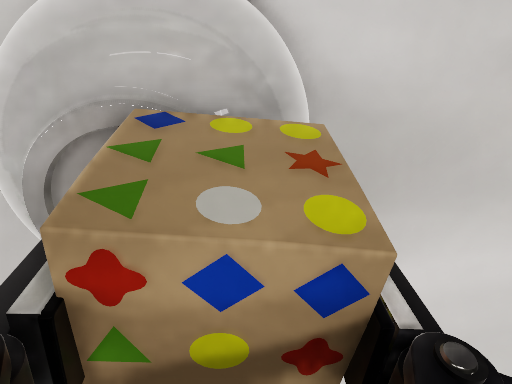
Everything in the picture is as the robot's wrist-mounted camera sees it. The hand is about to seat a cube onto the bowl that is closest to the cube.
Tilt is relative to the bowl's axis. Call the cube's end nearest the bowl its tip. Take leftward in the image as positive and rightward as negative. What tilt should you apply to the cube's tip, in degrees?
2°
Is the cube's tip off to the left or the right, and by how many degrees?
The right, 2°
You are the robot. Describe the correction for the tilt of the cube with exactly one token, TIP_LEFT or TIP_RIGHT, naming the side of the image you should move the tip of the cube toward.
TIP_LEFT
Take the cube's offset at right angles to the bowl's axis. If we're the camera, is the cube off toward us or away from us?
toward us
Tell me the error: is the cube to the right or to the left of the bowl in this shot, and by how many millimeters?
To the right, 27 millimeters
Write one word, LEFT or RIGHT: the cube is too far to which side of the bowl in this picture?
RIGHT
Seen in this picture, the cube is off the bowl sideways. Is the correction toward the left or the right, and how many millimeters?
Toward the left, 27 mm
